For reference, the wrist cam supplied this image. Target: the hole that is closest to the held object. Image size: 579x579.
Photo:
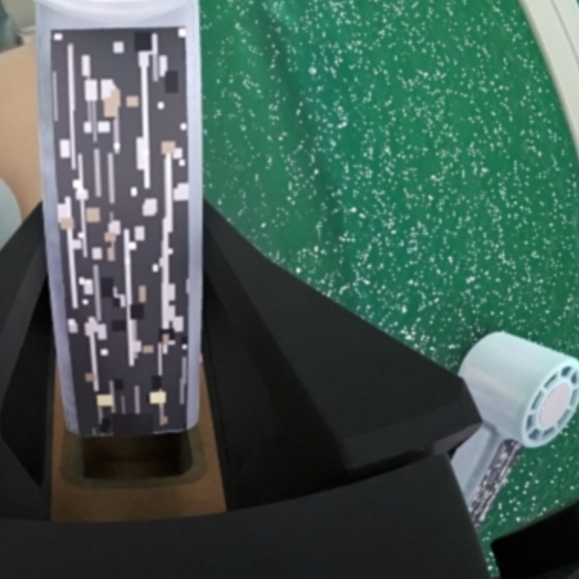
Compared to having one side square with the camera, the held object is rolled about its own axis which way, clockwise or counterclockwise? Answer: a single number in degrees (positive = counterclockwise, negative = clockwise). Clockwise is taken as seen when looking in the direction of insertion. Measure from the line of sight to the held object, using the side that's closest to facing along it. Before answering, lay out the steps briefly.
Across its leading end, its midline runs from (68, 398) to (191, 392)
Square to the camera, that would run from (68, 397) to (191, 393)
So it's rolled about 1° counterclockwise
Answer: 1
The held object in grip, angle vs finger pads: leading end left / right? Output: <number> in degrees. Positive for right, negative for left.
0
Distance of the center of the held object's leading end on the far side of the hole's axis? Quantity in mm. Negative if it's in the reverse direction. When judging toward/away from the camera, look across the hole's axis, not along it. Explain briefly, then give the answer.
Leading end at (130, 397), hole at (132, 439)
Gap along the axis ≈ 28.4 mm
Pushed straight in, it lands at (132, 467)
Its miss has a component of 27.4 px closer to the camera
Scale that way ≈ 2.26 px/mm
Offset = 27.4 / 2.26 = 12.1 mm
Answer: -12.1
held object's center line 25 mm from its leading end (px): (126, 316)
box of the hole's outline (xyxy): [72, 403, 196, 479]
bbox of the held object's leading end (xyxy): [64, 360, 201, 438]
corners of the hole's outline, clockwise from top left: (78, 406), (181, 403), (196, 474), (72, 479)
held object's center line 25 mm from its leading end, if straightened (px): (128, 316)
